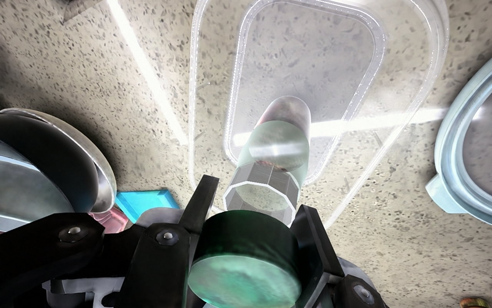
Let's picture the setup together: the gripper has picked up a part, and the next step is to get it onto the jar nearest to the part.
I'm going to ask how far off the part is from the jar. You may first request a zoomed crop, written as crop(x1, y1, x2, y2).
crop(150, 108, 350, 308)
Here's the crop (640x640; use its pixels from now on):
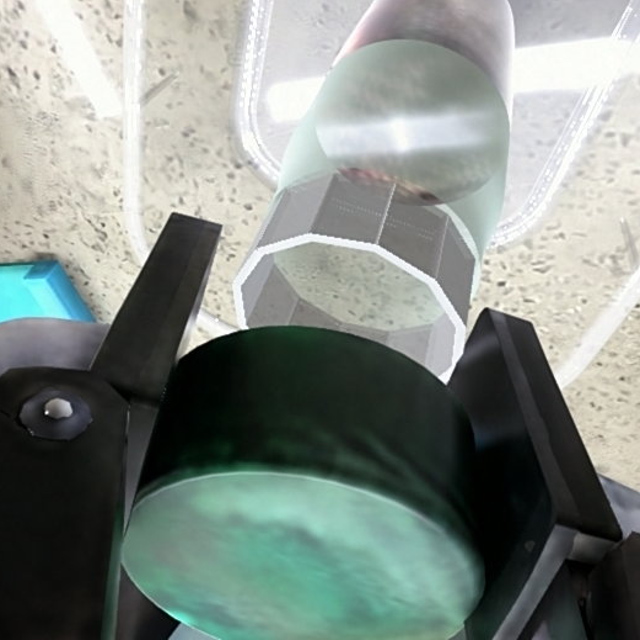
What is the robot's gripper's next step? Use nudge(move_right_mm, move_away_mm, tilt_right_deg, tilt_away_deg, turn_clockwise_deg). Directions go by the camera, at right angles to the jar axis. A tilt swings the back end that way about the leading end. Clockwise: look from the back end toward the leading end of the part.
nudge(-0.2, 0.2, -9, 5, 0)
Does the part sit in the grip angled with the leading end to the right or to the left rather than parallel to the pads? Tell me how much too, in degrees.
0°
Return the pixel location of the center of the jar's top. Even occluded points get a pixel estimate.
(344, 326)
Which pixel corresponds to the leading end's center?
(311, 437)
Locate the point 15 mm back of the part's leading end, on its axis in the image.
(295, 558)
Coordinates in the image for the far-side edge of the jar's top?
(323, 392)
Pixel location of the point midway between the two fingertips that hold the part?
(332, 313)
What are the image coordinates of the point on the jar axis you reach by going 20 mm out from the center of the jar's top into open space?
(306, 446)
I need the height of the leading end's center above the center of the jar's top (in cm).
1.9 cm
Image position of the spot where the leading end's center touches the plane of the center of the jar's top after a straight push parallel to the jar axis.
(346, 325)
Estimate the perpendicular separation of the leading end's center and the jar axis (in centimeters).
0.0 cm
